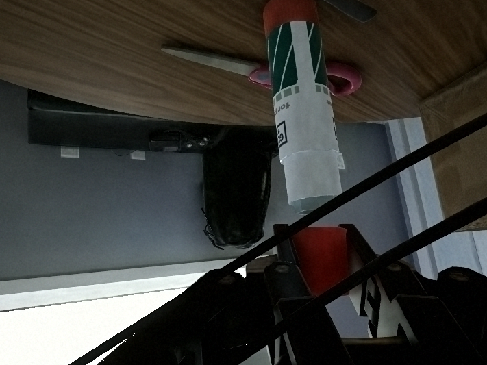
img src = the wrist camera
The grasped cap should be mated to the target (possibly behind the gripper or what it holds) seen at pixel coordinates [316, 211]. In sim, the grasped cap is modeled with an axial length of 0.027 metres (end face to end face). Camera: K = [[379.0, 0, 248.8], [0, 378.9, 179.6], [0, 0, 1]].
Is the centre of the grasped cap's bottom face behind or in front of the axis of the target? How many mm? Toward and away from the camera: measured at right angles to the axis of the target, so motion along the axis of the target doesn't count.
Unclear from this view: probably between 6 mm in front and 7 mm behind. I'd look again from closer, or from another side.

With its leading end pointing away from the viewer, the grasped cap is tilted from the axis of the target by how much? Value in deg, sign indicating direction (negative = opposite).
2

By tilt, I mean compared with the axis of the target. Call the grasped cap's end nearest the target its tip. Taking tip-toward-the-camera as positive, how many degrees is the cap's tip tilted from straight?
-2 degrees
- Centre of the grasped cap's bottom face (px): (315, 230)
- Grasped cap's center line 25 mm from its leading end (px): (318, 291)
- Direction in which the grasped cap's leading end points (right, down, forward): [-0.01, -0.97, 0.26]
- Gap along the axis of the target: 8 mm
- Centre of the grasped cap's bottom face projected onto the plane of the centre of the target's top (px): (312, 211)
